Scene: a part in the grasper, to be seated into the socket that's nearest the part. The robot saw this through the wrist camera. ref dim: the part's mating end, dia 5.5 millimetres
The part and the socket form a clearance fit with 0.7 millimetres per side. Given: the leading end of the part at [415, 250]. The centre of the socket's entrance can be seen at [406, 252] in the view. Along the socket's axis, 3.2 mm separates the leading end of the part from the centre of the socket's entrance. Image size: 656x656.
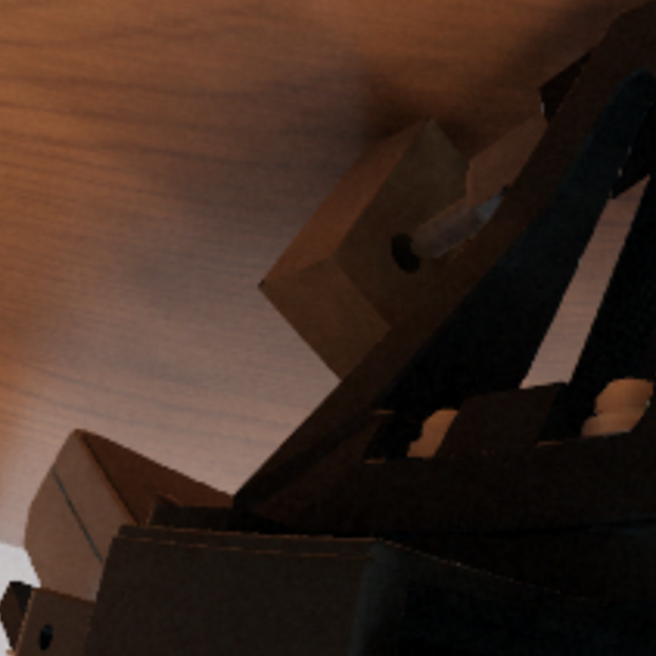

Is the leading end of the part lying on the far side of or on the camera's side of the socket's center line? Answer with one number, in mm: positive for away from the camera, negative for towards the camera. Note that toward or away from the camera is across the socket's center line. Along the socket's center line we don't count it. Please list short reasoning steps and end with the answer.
Leading end at [415, 250], socket at [406, 252]
Gap along the axis ≈ 3.2 mm
Pushed straight in, it lands at [400, 256]
Its miss has a component of 6.2 px towards the camera
Scale that way ≈ 4.03 px/mm
Offset = 6.2 / 4.03 = 1.5 mm
Final answer: -1.5
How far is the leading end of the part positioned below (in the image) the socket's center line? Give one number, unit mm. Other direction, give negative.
0.2
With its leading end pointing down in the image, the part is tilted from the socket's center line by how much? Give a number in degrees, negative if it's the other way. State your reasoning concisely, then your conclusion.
Leading end at [415, 250]
10 mm back along its center line: [462, 220]
If it were straight, that would be at [462, 231]
The difference has a component of 10.6 px up in the image
At about 6.61 px/mm, that's 10.6 / 6.61 = 1.6 mm
Its back end leans asin(1.6 / 10) = 9° that way, so its leading end points down in the image
Final answer: 9
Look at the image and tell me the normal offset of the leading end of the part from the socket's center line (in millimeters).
1.5 mm
